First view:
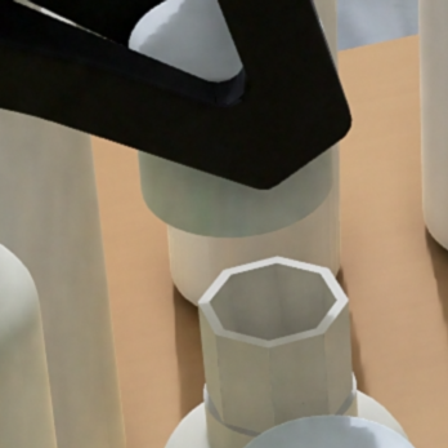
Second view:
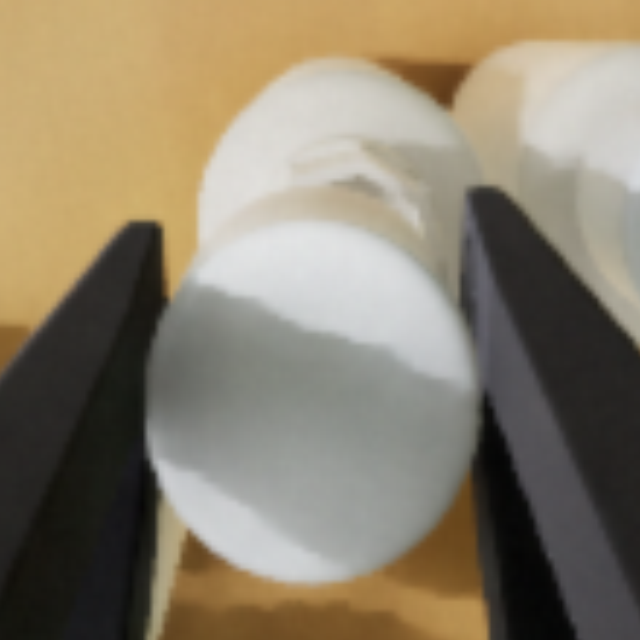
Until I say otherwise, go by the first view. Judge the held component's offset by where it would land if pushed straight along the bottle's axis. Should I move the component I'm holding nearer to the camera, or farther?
I should move it nearer.
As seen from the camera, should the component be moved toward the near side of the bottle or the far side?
near
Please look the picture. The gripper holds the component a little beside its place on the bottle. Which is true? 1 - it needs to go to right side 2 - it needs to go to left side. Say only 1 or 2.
1
